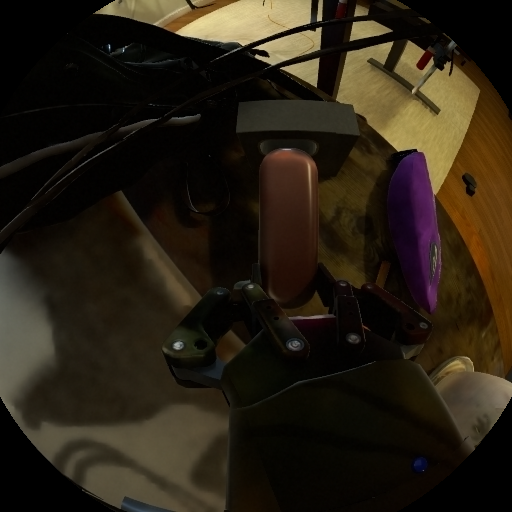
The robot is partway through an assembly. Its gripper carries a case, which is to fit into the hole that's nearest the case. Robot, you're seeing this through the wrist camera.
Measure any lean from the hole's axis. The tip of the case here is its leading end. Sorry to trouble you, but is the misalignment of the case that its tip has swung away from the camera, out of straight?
No

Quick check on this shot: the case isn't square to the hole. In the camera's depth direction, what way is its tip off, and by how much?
Toward the camera, 6°

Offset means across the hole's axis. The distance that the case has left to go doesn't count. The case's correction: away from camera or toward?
Away from the camera.

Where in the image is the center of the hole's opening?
[288, 148]

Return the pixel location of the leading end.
[287, 150]

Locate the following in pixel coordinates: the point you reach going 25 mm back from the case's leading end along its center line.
[288, 176]

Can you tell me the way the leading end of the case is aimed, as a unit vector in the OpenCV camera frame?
[0.01, -1.00, -0.10]

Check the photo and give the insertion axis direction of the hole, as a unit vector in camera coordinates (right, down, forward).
[0.03, -1.00, 0.00]

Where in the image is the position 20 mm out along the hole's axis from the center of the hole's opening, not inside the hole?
[288, 166]

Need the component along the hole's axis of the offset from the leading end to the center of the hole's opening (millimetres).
11

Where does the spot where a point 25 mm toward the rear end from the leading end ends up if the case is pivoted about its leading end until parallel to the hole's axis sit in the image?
[288, 175]

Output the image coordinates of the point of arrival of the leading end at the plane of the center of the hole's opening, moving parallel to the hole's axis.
[287, 140]

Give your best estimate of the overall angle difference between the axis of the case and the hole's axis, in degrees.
6
